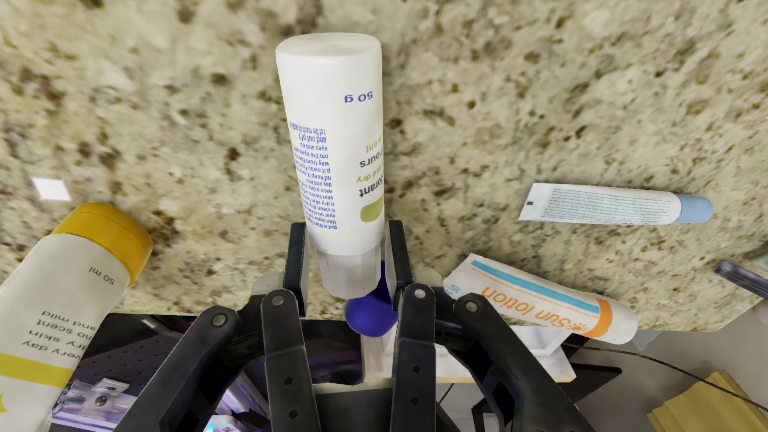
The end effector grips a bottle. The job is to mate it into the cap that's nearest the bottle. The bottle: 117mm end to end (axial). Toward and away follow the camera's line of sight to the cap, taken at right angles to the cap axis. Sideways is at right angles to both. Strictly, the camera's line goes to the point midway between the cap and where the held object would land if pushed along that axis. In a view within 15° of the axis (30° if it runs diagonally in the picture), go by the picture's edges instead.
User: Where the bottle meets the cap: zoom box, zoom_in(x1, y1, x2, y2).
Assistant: zoom_in(150, 10, 530, 390)
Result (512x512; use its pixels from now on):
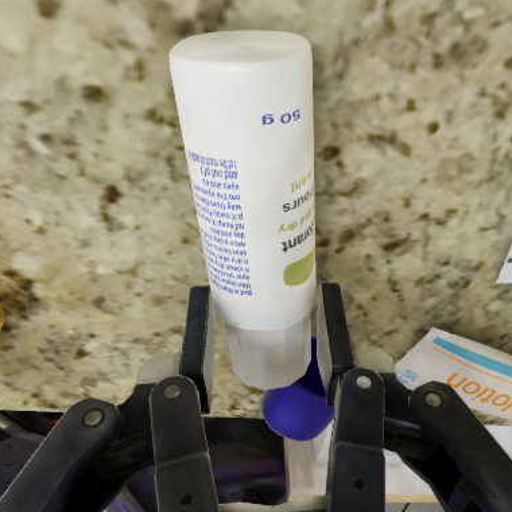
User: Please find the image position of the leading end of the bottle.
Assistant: [271, 357]
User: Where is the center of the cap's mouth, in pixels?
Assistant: [320, 366]
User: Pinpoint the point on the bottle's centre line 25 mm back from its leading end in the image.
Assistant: [266, 312]
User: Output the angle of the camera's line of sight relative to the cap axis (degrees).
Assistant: 48
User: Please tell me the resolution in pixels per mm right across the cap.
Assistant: 2.2
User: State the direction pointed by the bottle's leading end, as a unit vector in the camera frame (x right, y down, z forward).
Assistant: [0.00, 0.78, 0.62]
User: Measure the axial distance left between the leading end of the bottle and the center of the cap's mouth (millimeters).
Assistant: 12
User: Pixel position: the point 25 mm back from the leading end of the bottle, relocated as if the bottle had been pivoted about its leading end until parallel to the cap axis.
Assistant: [293, 315]
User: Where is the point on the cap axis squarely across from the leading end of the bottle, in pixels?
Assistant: [331, 350]
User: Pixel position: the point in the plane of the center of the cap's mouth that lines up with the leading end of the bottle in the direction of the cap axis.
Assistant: [261, 375]
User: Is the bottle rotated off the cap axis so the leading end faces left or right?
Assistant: Right
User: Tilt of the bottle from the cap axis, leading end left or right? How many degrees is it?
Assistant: 21 degrees right
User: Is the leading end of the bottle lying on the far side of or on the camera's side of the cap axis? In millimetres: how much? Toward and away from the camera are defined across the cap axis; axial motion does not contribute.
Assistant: 24 mm to the camera's side
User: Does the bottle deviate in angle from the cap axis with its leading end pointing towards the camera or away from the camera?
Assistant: Away
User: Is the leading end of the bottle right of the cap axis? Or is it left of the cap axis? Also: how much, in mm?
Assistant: 21 mm left
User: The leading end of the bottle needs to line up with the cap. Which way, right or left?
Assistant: Right
